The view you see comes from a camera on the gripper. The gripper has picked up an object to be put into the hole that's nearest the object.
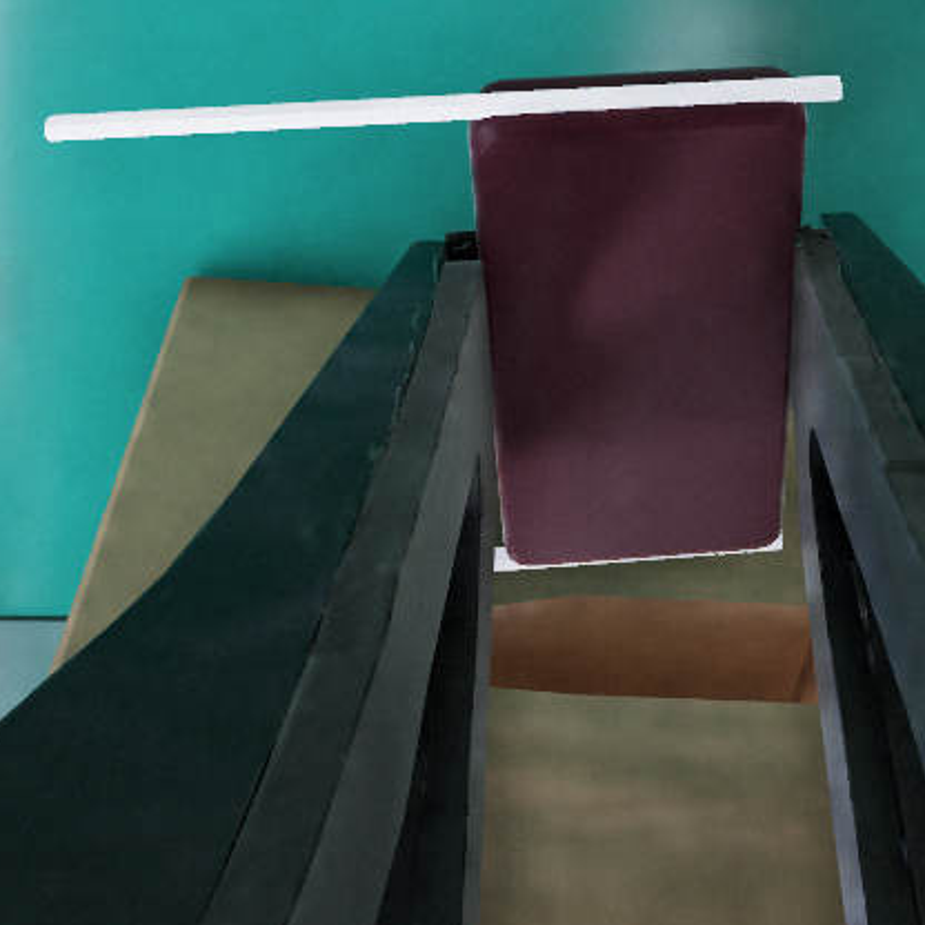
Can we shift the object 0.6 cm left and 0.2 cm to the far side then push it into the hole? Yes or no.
No. That move goes the wrong way. Tilt the object's tail end 9 degrees right and 2 degrees to the near side, pivoting on its leading end. Move the object 0.6 cm right and 0.2 cm to the far side. Then slide it straight in.

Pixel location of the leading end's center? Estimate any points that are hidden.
(495, 562)

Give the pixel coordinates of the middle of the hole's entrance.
(559, 642)

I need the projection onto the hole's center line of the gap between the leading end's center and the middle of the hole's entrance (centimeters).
1.2

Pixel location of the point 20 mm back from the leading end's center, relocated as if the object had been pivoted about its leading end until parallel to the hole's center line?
(521, 382)

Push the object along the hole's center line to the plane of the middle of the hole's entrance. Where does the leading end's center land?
(482, 653)
